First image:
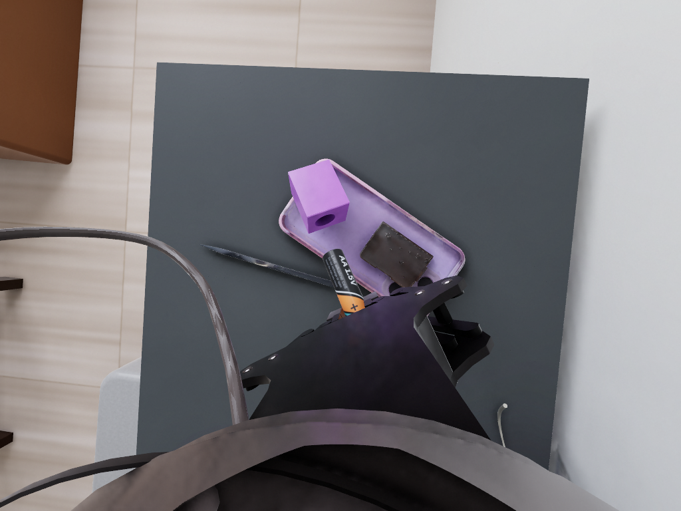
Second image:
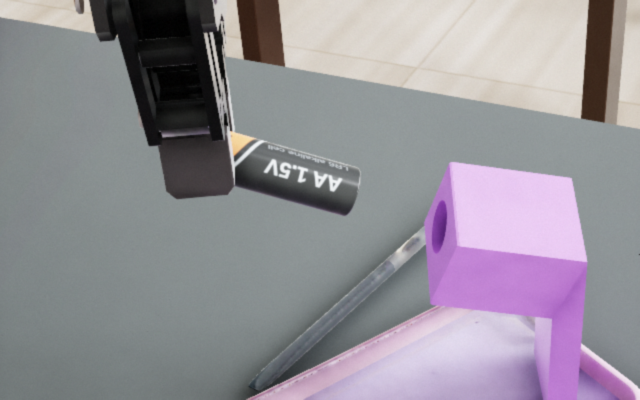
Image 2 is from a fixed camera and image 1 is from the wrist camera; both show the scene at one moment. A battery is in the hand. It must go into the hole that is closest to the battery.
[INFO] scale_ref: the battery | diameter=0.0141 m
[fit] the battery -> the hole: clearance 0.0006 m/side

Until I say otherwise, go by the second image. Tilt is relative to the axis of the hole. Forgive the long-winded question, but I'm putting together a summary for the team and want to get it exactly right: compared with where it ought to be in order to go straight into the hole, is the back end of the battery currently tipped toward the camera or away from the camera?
Toward
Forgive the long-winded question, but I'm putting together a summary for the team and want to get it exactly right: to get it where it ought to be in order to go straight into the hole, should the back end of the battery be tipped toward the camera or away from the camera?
Away
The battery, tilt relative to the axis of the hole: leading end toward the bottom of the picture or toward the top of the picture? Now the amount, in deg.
Down, 8°
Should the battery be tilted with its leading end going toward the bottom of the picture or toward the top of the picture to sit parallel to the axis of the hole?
Up
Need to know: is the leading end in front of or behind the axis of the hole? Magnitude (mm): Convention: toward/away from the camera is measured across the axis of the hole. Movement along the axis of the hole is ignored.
Behind, 1 mm
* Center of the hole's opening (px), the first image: (325, 220)
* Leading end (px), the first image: (332, 254)
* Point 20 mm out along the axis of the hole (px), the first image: (336, 245)
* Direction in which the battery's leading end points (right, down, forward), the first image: [-0.37, -0.83, 0.42]
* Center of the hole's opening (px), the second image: (439, 226)
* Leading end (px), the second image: (352, 192)
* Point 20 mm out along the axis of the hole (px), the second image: (369, 218)
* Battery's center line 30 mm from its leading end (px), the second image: (250, 163)
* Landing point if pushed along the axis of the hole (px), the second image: (441, 203)
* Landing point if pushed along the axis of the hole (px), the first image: (317, 220)
